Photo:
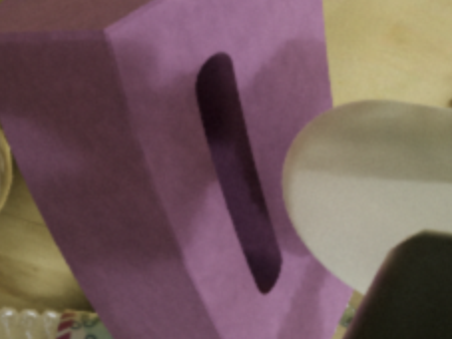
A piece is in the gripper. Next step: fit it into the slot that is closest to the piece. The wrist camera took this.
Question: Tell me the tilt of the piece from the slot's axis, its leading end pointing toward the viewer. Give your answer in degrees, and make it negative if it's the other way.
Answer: -2.0

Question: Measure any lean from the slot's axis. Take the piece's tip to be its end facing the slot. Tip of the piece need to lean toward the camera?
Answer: Yes

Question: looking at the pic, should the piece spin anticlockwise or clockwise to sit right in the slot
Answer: clockwise

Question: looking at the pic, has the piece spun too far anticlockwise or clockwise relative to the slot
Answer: anticlockwise

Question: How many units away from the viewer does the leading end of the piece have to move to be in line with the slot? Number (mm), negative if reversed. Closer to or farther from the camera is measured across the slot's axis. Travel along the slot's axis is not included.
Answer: -5.2

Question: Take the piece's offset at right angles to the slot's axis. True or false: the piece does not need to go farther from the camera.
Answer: True

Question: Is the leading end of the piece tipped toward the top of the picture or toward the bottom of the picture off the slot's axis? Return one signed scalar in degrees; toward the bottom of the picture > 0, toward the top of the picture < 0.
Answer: -2.8

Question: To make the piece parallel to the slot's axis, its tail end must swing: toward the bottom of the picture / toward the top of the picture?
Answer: Up

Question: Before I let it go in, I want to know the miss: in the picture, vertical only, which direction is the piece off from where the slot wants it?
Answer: Down

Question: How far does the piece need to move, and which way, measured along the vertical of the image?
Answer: 0.6 mm toward the top
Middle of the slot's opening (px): (241, 187)
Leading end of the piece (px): (290, 198)
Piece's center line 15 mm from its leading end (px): (357, 214)
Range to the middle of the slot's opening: 11.2 cm
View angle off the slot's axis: 55.7°
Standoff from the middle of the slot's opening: 8.3 mm
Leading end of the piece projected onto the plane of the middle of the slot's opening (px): (255, 192)
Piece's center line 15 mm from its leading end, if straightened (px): (359, 210)
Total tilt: 3.4°
